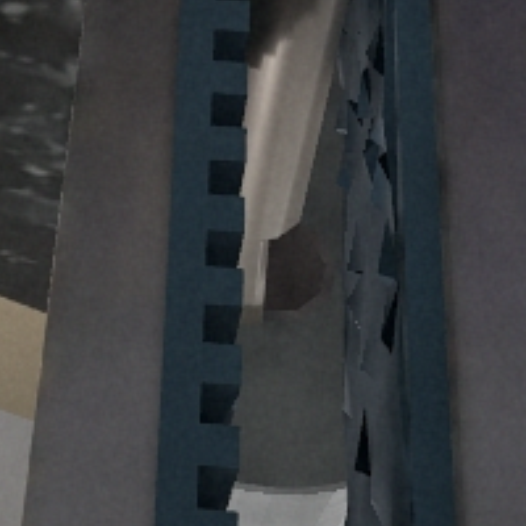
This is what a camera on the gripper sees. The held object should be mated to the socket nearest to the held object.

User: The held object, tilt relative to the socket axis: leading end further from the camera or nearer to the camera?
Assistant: Nearer
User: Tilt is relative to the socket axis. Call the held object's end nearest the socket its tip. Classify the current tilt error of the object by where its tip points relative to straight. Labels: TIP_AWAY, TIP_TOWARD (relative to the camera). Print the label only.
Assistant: TIP_TOWARD
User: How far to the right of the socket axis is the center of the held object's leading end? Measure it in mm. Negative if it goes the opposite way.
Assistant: -2.6
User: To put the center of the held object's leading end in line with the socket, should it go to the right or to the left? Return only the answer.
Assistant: Right
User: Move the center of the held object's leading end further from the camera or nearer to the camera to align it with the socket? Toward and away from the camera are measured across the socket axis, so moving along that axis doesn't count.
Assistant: Further
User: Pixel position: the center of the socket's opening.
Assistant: [273, 266]
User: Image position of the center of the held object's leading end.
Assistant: [233, 316]
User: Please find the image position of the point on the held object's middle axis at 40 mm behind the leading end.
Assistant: [271, 86]
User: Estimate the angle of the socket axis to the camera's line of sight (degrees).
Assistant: 24 degrees
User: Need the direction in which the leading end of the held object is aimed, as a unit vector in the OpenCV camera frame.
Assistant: [-0.01, 0.64, 0.76]
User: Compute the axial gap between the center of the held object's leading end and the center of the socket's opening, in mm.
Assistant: 3.5 mm
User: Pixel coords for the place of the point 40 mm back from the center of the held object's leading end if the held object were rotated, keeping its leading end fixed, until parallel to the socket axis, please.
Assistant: [280, 122]
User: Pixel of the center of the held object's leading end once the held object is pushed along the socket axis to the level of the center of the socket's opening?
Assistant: [229, 329]
